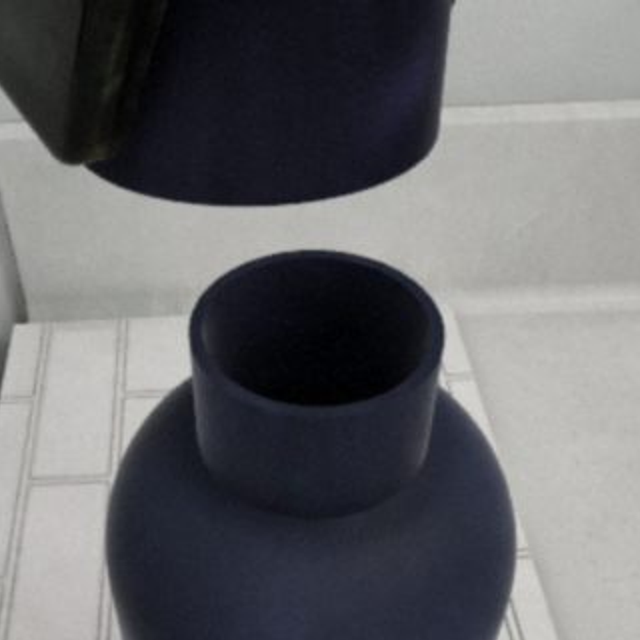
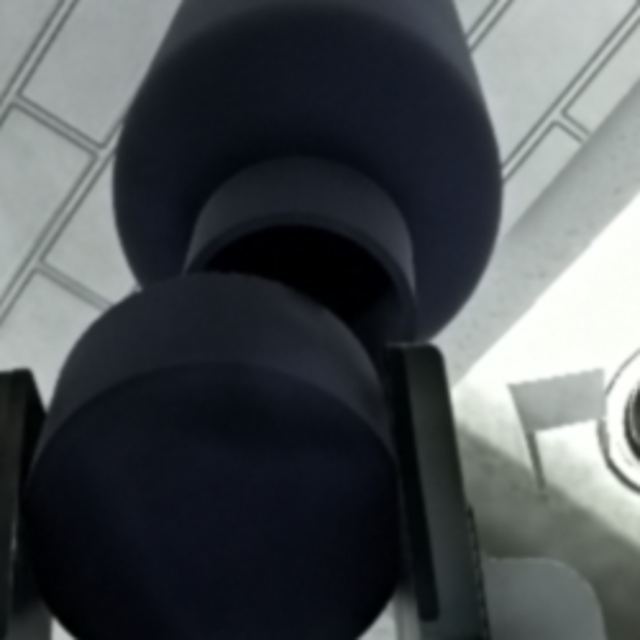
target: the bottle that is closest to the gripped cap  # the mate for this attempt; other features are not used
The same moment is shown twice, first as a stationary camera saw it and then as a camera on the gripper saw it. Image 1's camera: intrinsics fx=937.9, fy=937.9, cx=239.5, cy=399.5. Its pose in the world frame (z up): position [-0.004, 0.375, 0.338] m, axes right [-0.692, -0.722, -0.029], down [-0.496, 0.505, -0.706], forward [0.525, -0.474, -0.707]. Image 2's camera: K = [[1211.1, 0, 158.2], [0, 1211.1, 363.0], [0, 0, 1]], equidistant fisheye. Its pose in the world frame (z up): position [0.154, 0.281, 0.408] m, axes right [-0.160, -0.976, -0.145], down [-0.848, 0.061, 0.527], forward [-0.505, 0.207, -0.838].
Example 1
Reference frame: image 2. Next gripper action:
Tilt the gripped cap's tail end 5° to the left and 8° further from the camera, pivoting on its leading end. Move the gripped cap 8.5 mm to the right and 1.8 mm further from the camera. Then slide it straight on.
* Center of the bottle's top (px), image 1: [315, 325]
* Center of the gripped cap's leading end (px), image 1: [253, 133]
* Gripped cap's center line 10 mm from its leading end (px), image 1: [251, 45]
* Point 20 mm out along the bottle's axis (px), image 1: [319, 206]
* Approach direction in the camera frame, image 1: [0.03, 0.71, 0.71]
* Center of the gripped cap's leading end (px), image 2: [218, 426]
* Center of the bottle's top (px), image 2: [295, 322]
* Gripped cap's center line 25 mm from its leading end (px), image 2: [215, 533]
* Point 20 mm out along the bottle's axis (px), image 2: [288, 395]
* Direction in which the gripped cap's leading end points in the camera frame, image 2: [0.06, -0.42, 0.91]
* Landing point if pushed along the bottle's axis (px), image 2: [240, 304]
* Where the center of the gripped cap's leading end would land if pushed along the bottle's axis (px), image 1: [258, 339]
